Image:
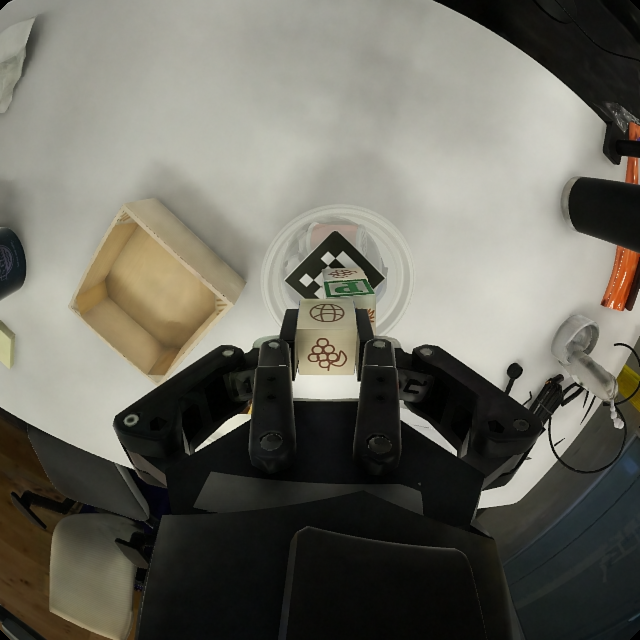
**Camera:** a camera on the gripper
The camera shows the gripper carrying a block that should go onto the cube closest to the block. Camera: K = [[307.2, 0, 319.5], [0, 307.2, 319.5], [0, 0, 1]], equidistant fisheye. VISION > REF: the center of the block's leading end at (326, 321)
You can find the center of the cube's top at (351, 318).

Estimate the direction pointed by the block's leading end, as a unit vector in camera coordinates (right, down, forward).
[0.01, -0.55, 0.84]
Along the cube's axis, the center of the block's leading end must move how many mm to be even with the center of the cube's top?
5.6 mm
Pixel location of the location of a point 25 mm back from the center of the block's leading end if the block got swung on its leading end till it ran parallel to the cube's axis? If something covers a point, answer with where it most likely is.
(329, 342)
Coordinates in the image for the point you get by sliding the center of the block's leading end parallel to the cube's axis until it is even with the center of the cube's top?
(325, 316)
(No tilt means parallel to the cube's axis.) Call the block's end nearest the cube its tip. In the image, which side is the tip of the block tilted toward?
Right
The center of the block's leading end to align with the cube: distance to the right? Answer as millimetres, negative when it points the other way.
+14.5
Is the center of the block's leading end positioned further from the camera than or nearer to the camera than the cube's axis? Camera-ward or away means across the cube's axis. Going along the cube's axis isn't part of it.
Nearer
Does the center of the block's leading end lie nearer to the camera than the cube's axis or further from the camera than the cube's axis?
Nearer
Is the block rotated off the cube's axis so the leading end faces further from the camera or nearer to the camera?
Nearer
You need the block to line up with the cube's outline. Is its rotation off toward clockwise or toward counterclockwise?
It's off toward clockwise.
